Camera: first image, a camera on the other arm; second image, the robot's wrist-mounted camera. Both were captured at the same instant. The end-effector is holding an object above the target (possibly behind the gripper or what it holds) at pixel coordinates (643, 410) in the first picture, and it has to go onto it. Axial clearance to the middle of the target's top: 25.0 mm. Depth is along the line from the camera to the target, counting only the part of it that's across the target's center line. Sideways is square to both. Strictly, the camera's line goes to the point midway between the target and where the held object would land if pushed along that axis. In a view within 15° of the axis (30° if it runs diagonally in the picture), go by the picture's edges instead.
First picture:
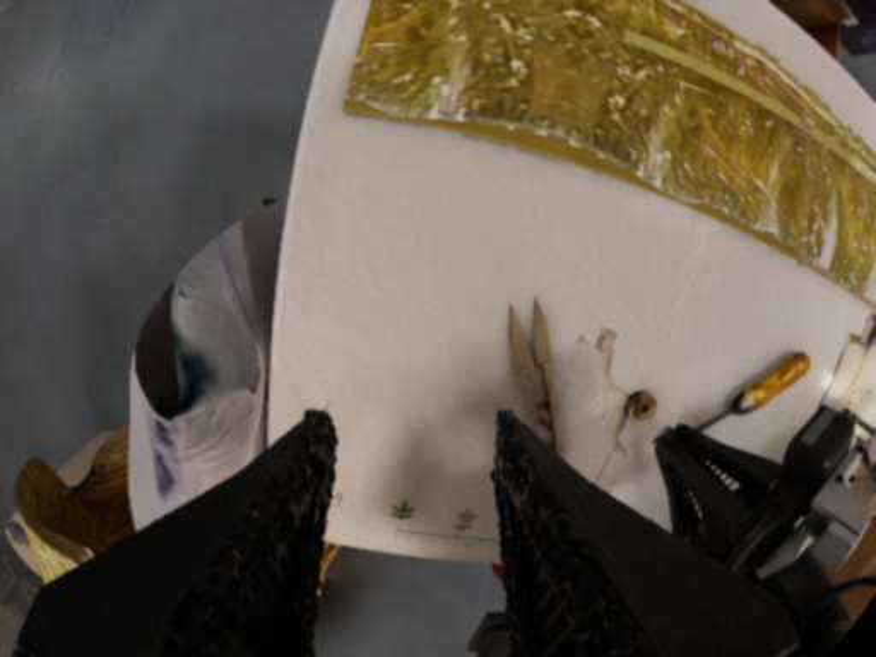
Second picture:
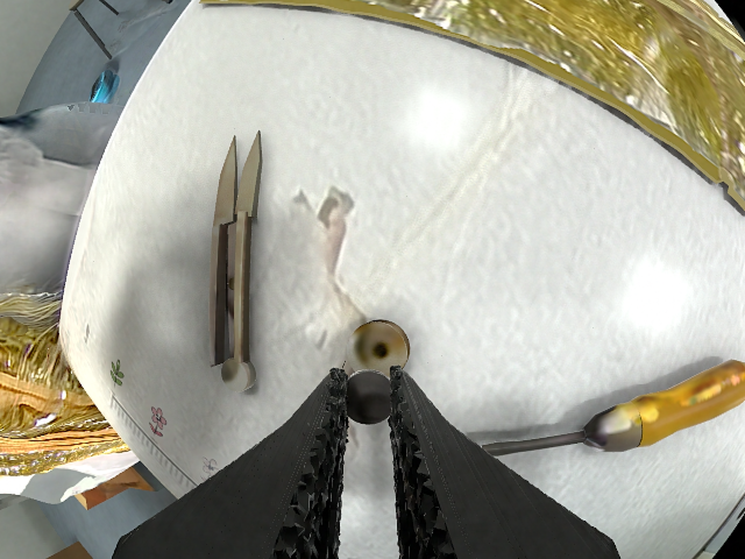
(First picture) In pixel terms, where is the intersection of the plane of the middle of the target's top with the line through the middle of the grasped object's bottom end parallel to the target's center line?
(647, 418)

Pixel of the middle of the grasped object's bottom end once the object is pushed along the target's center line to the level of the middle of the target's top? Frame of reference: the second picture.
(385, 374)

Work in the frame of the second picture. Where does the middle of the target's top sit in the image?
(376, 352)

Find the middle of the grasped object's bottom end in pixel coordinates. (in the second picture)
(368, 395)

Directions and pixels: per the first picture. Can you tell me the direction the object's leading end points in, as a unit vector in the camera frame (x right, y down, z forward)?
[-0.25, -0.18, 0.95]

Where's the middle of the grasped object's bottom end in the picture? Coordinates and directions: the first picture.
(664, 437)

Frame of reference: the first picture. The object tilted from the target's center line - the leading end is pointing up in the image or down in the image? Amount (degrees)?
15° down

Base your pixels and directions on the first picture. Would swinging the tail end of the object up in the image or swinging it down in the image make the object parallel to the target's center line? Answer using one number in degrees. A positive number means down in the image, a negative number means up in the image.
15

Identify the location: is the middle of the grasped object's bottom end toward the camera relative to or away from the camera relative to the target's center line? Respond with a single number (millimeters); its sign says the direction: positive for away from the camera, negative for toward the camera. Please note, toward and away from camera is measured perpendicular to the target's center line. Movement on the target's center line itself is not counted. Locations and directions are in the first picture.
9.0

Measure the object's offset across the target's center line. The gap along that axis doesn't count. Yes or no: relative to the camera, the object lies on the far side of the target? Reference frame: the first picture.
Yes

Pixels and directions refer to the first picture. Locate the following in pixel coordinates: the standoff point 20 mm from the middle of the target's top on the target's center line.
(656, 425)

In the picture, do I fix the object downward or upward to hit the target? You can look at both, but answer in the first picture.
Fix it upward in the picture.

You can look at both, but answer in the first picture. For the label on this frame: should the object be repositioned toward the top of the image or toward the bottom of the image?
Top

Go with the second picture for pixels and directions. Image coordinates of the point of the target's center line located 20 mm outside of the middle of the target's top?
(361, 365)
